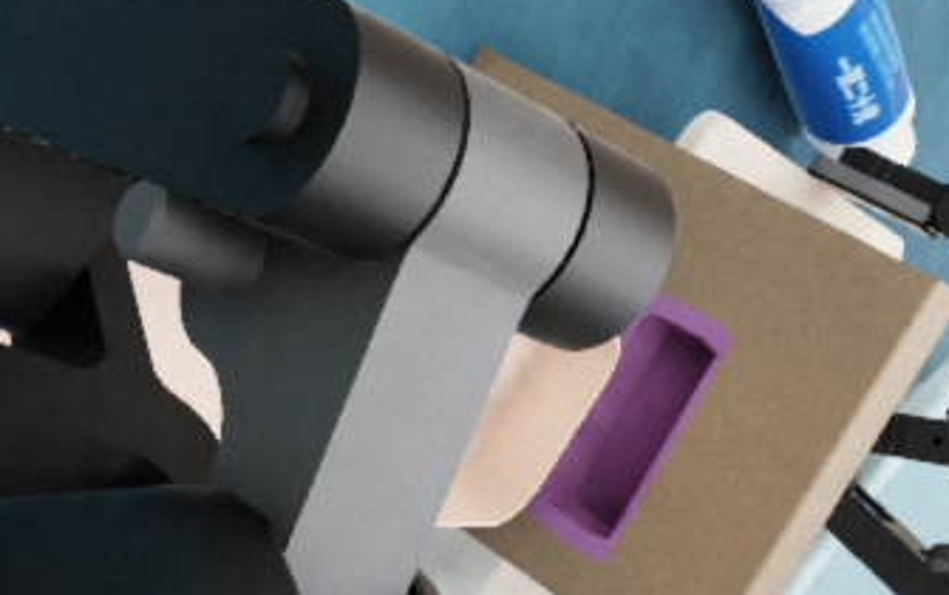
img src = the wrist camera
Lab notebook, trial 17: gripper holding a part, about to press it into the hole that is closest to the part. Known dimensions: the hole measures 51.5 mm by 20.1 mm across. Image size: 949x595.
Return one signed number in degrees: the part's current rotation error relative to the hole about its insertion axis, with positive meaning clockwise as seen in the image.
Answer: 3.8
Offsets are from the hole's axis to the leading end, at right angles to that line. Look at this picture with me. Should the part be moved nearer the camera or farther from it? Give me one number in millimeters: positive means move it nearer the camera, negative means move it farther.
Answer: +5.4 mm
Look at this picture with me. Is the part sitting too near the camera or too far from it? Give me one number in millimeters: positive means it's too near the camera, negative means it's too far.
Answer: -5.4 mm
